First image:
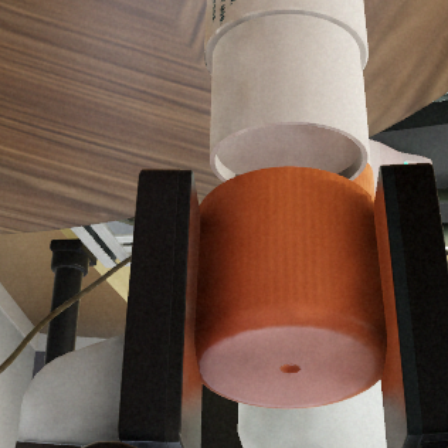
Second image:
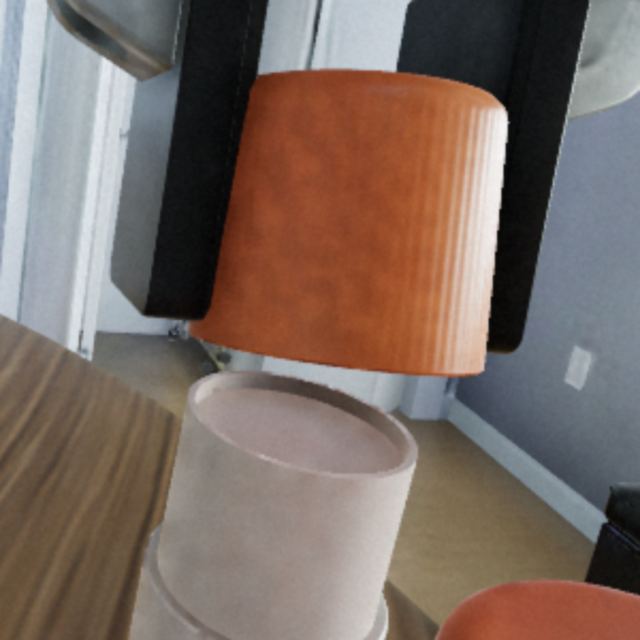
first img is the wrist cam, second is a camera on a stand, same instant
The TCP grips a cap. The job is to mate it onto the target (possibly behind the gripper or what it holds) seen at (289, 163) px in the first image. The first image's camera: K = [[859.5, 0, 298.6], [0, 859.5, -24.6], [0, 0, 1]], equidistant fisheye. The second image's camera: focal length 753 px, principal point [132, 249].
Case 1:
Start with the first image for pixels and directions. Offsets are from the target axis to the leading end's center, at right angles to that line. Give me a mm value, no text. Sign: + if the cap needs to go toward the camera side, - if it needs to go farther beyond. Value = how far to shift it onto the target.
3.3

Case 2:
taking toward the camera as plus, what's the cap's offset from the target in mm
-3.3 mm

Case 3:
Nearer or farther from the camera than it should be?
farther

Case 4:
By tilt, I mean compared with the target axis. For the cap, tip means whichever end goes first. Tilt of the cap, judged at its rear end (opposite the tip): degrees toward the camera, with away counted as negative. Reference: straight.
14°
